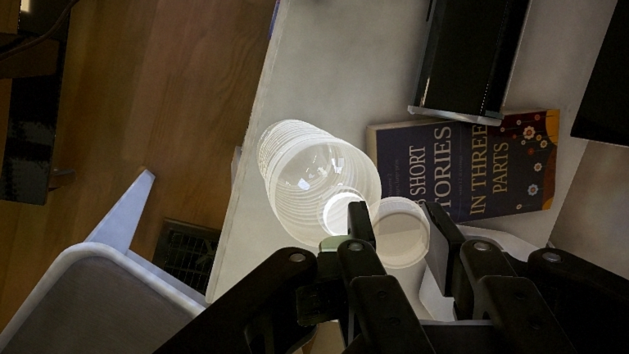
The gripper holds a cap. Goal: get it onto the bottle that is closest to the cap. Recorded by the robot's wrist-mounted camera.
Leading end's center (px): (393, 227)
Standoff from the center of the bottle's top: 23 mm
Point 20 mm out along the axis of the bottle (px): (362, 234)
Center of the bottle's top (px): (348, 218)
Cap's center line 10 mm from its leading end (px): (397, 238)
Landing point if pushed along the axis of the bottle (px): (374, 210)
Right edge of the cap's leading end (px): (426, 228)

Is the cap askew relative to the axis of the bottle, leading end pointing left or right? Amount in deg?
Right, 12 degrees

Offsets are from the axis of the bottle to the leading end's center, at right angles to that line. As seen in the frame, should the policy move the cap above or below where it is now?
Below

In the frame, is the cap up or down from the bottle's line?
It's up from the line in the frame.

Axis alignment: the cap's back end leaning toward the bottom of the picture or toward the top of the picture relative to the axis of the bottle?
Down
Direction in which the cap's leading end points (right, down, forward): [0.01, -0.32, 0.95]

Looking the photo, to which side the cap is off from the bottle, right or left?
Right

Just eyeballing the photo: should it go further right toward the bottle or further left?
It should go further left.
